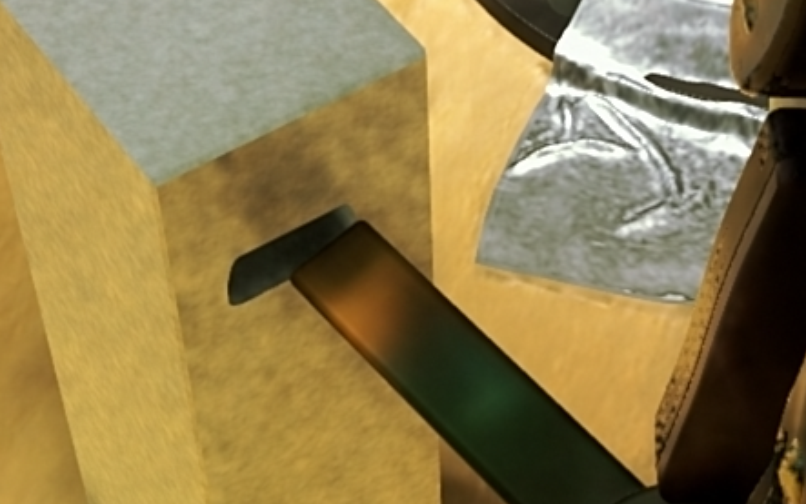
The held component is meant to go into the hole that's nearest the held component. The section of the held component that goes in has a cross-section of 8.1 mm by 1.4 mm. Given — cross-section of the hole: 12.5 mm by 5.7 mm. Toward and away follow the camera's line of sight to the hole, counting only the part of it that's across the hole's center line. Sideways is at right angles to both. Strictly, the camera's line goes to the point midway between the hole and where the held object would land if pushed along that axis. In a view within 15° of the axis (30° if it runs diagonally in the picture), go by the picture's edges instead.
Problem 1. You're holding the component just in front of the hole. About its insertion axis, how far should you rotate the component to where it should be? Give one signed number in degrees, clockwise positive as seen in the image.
+15°
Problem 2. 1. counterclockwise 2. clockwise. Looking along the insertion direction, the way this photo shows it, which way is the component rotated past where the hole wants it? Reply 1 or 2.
1
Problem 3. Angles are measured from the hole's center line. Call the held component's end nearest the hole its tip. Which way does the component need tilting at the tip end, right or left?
Right
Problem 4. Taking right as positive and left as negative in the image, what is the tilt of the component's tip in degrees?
-4°
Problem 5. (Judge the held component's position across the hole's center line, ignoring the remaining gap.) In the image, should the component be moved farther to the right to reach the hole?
No
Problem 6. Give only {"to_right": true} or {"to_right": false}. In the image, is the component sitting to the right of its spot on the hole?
{"to_right": true}
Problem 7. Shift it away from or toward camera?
Away
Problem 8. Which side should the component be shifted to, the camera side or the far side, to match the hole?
The far side, 0.8 mm.
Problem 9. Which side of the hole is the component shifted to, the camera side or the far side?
The camera side, 0.8 mm.
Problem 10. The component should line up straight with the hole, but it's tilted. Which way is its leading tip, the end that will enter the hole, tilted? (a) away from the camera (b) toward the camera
a
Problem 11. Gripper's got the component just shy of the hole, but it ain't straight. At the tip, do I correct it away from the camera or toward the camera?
Toward
